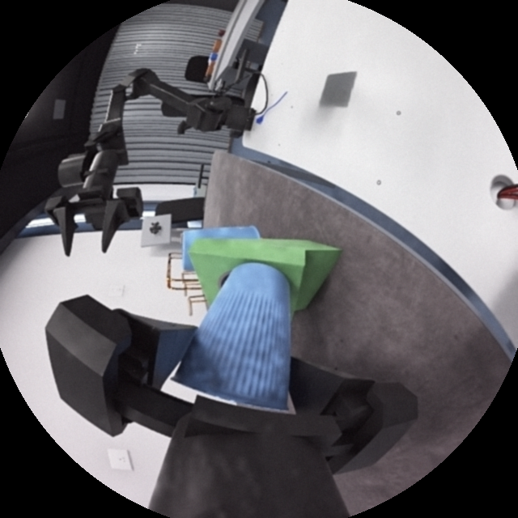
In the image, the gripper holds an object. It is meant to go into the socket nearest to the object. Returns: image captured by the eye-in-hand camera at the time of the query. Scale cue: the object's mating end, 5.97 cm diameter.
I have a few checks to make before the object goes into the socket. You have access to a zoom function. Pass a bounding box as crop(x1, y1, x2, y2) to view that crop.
crop(170, 220, 390, 440)
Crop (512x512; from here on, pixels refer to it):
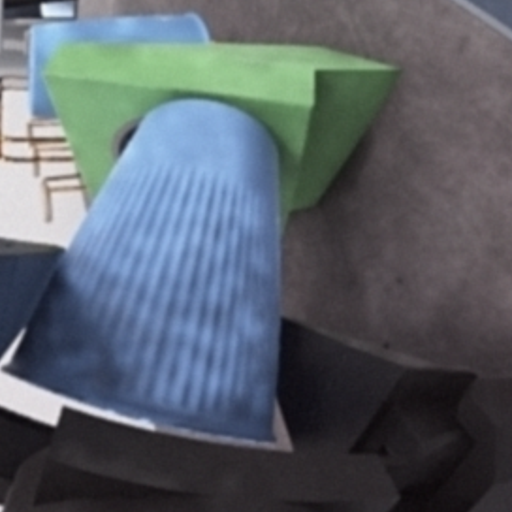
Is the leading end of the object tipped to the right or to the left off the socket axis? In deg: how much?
0°
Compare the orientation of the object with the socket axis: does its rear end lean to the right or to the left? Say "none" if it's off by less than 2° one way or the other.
none
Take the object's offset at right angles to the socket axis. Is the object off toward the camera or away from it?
toward
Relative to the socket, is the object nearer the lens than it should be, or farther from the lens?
Nearer
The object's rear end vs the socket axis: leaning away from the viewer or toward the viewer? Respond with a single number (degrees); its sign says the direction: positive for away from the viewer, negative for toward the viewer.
0
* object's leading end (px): (207, 147)
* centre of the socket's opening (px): (185, 168)
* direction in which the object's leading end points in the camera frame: [0.20, -0.69, 0.70]
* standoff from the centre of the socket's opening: 2 mm
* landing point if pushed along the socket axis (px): (208, 142)
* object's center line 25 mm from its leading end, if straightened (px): (194, 198)
